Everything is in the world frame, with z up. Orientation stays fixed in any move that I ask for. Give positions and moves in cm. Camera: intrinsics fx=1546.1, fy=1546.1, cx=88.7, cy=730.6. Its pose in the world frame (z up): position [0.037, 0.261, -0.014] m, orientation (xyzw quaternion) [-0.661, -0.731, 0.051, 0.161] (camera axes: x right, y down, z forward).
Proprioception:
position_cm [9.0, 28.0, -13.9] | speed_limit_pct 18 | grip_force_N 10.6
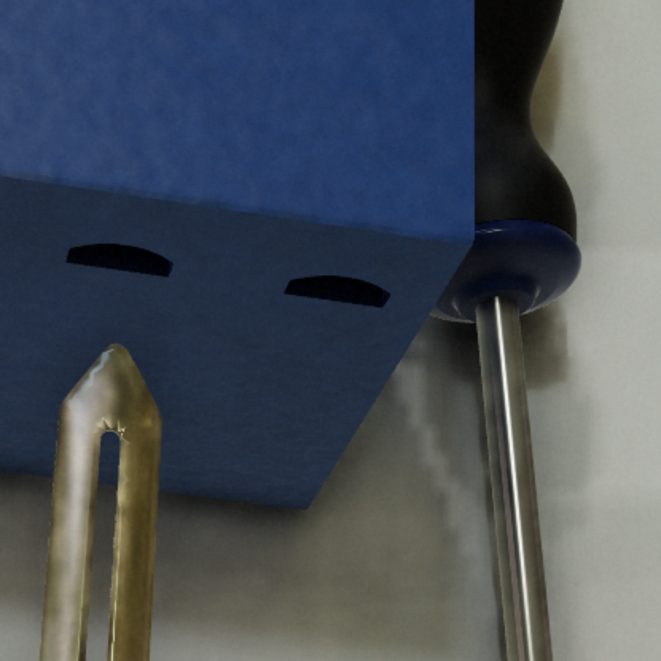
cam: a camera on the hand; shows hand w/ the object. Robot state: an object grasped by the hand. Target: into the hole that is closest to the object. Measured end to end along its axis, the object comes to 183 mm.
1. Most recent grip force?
10.6 N
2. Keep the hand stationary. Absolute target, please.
[9.0, 28.0, -13.9]
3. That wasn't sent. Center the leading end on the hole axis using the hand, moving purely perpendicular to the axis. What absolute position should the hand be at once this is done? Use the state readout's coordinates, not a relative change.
[9.0, 28.0, -14.2]
